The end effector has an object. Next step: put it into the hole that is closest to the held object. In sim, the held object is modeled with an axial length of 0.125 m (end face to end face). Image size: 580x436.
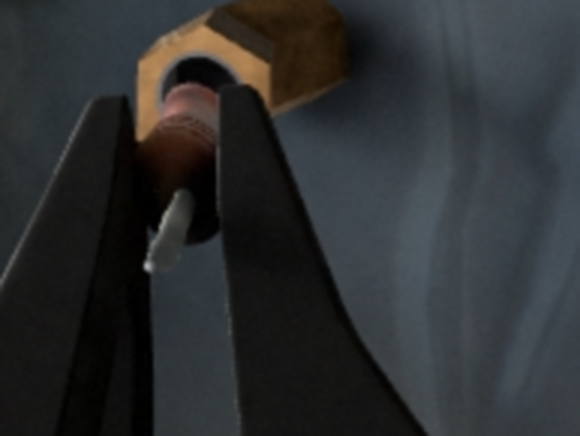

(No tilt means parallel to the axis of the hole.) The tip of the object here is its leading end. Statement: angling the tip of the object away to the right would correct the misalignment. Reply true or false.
true
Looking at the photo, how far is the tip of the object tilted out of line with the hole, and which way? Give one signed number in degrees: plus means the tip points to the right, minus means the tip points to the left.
-3°
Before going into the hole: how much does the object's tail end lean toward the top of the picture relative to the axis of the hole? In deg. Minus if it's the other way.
+5
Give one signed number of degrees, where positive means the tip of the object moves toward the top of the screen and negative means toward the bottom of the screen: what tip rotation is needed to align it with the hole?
5
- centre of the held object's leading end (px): (196, 121)
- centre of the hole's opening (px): (203, 102)
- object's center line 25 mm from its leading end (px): (194, 134)
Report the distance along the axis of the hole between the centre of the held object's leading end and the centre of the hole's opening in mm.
Hard to tell from nearly end-on: about 16 to 40 mm. A look from the side would settle it.
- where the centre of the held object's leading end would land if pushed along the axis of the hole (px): (203, 103)
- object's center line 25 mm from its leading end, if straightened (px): (184, 150)
